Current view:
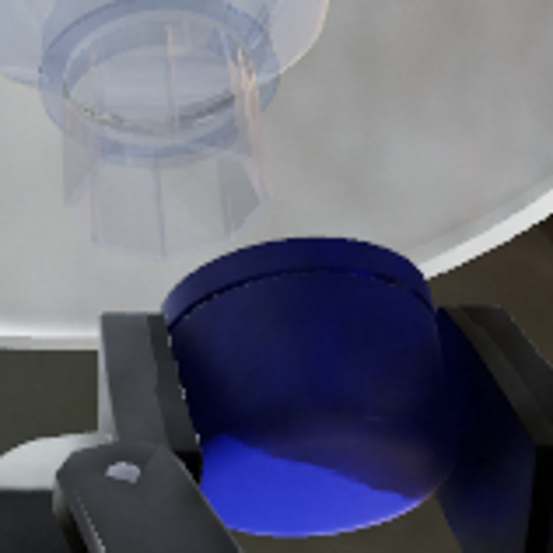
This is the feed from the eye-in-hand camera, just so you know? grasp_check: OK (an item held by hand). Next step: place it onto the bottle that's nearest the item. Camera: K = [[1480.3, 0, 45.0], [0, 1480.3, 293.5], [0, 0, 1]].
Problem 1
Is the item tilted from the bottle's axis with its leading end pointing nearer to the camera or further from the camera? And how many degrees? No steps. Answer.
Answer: further, 1°
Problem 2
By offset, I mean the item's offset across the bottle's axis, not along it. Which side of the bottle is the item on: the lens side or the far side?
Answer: the lens side
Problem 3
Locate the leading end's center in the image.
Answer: (292, 316)
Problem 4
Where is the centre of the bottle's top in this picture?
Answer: (169, 204)
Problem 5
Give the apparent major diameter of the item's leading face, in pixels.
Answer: 275 px
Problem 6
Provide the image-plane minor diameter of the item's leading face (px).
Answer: 144 px
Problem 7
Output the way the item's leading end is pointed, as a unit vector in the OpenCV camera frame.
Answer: [-0.03, -0.83, 0.56]
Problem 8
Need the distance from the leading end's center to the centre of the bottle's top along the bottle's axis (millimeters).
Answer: 20 mm
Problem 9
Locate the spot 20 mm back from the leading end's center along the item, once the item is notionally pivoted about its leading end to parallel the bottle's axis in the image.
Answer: (313, 471)
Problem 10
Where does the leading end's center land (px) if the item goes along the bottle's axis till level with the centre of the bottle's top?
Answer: (274, 180)
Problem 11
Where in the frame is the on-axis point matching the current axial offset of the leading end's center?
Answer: (180, 339)
